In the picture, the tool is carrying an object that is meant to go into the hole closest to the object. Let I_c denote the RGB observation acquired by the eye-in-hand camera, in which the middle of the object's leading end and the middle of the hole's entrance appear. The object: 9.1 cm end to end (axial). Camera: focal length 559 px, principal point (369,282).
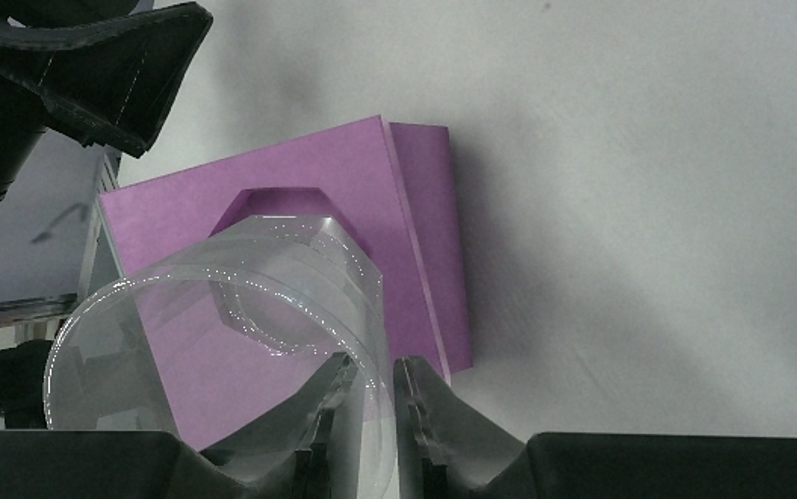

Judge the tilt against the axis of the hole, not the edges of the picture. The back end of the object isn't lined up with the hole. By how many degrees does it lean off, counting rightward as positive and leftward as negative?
+2°
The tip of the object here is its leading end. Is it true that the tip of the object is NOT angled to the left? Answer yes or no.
no
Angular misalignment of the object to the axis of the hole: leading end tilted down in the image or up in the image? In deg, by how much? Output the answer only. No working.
Up, 10 deg
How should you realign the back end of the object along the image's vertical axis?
Tilt it up
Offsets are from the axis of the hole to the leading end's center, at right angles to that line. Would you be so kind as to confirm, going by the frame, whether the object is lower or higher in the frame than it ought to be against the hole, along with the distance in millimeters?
Lower, 6.6 mm
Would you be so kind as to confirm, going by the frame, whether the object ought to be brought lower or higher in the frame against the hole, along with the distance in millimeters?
Higher, 6.6 mm
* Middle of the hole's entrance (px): (284,270)
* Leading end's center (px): (298,290)
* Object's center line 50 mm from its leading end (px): (262,353)
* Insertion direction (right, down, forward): [0.12, -0.20, 0.97]
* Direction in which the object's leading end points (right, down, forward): [0.10, -0.36, 0.93]
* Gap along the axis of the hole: 7.8 mm
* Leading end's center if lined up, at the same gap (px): (279,273)
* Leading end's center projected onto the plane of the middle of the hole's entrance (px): (302,286)
